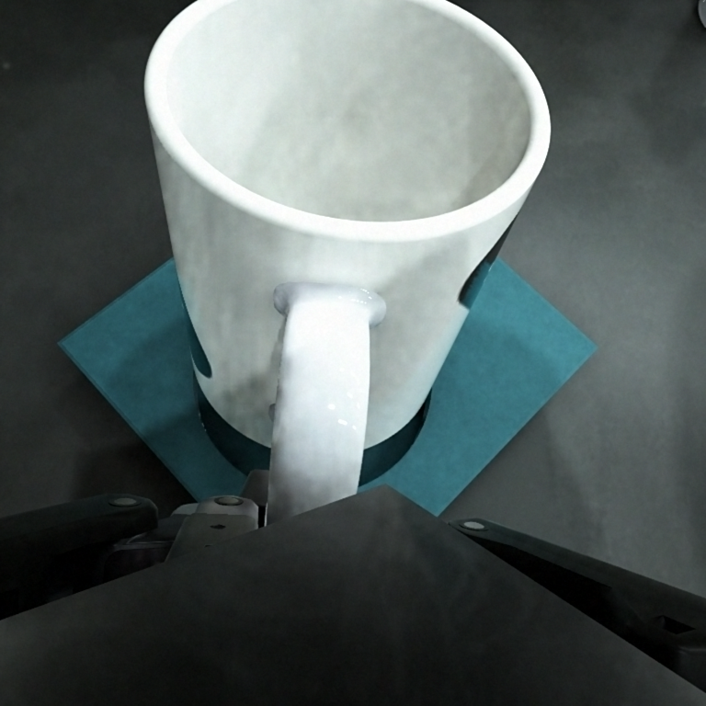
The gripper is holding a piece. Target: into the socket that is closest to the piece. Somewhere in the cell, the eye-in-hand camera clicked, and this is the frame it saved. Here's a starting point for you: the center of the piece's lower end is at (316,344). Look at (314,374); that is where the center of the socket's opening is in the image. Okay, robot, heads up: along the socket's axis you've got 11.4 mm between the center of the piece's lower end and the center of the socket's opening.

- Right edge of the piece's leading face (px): (435,358)
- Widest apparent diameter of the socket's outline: 239 px
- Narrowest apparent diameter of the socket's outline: 226 px
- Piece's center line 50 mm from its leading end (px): (329,250)
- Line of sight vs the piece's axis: 33 degrees
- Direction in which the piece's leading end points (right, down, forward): [-0.12, 0.53, 0.84]
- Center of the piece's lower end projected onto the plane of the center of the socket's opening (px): (314,355)
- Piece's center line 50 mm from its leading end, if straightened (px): (322,280)
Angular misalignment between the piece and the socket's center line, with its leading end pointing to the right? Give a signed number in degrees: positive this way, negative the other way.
-1
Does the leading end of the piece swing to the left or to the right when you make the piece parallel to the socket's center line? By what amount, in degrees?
Right, 1 degree
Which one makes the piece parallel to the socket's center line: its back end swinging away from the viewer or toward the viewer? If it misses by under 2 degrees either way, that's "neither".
Toward
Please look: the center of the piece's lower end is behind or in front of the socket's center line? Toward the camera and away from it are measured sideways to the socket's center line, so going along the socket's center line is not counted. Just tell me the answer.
Behind
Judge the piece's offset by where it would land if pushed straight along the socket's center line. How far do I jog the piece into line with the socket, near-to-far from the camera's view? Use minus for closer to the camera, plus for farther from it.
-7.1 mm
